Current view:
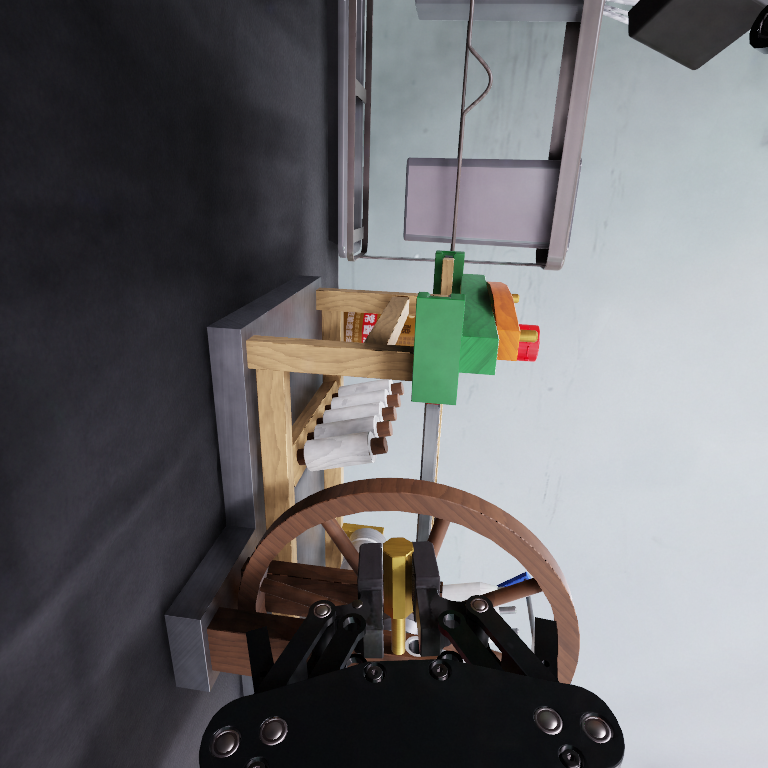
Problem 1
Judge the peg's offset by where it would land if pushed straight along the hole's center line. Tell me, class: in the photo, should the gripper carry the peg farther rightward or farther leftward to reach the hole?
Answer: It should carry it farther rightward.

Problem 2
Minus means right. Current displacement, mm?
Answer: 6.7 mm

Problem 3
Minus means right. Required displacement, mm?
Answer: -6.7 mm

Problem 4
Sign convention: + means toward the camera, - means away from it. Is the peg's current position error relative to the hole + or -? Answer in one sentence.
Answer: The error is +.
